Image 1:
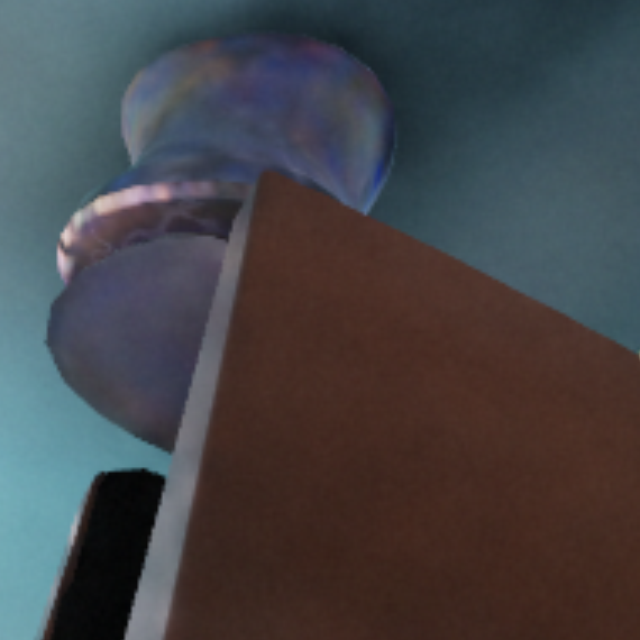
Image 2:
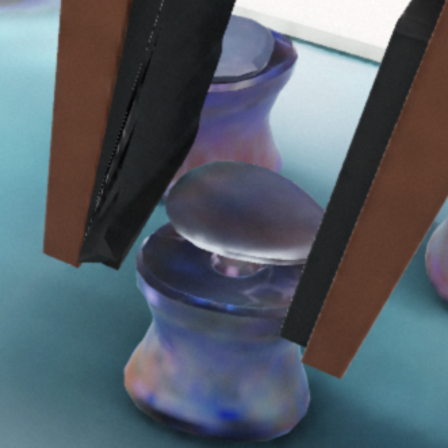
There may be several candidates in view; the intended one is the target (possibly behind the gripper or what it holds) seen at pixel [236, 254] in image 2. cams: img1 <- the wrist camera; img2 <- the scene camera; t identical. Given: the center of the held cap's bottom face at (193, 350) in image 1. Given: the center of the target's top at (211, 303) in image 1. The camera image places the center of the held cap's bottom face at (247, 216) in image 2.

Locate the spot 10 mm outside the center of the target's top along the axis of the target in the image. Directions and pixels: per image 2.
(246, 183)
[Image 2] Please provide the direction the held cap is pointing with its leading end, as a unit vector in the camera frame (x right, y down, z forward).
[-0.12, 0.73, 0.68]
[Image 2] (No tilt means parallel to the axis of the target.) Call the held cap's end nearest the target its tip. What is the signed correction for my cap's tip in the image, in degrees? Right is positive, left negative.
8.9°
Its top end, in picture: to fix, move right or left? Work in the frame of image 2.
left
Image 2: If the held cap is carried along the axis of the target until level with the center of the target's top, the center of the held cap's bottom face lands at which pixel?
(242, 254)
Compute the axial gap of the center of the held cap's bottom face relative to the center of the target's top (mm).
5.4
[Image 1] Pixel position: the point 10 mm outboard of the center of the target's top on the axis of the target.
(179, 406)
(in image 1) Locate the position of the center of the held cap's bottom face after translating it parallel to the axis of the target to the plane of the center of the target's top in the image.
(210, 296)
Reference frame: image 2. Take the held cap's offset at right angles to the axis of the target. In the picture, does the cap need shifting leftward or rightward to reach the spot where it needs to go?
It needs shifting leftward.
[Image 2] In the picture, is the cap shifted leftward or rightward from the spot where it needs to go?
It's shifted rightward.
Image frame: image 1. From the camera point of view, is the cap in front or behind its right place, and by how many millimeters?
In front, 0.7 mm
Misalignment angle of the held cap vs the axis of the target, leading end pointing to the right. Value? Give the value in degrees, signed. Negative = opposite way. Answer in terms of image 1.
2.7
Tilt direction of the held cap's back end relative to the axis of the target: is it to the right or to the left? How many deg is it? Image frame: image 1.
2.7° left
